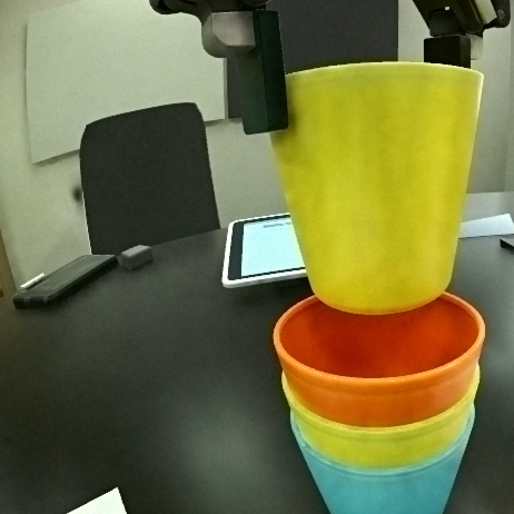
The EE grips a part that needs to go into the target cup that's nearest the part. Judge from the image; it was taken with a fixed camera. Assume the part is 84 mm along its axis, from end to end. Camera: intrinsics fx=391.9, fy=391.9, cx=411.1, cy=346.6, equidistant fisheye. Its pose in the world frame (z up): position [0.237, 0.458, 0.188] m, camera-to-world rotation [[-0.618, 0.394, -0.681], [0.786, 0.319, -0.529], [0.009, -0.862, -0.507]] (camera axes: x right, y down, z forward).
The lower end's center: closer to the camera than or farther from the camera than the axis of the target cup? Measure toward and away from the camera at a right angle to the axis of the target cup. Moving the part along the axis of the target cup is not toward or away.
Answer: farther

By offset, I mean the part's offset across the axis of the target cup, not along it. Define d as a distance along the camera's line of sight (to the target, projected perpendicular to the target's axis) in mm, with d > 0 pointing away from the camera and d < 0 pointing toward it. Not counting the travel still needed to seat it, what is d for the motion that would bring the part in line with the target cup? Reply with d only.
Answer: -22.4

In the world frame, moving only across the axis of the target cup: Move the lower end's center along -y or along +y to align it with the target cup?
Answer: +y

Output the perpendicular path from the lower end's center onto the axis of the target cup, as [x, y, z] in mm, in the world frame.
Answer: [17.3, 14.3, 0.0]

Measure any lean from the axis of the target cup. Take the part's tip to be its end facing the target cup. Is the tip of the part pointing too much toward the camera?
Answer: No

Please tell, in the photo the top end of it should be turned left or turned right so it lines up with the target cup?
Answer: right

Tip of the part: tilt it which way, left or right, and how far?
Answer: 2° to the left

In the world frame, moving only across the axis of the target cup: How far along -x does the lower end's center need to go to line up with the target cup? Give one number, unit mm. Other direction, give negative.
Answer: -17.3

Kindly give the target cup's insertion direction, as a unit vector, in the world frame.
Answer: [0.00, 0.00, -1.00]

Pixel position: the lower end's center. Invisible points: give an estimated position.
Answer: (381, 287)

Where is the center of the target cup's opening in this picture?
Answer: (378, 320)

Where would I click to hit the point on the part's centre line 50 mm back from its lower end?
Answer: (374, 165)

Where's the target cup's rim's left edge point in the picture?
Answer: (280, 324)

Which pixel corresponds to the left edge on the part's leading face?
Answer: (319, 291)

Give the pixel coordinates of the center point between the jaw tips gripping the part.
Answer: (372, 142)

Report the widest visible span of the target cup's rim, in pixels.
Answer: 199 px

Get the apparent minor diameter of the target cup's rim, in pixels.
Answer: 93 px

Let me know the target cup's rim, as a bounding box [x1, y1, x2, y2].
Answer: [278, 284, 477, 377]

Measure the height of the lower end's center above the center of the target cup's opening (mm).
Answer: 4.2 mm

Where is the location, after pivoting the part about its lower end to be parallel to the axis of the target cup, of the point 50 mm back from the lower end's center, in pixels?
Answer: (379, 164)

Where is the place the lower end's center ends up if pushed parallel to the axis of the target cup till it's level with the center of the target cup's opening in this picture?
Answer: (381, 296)
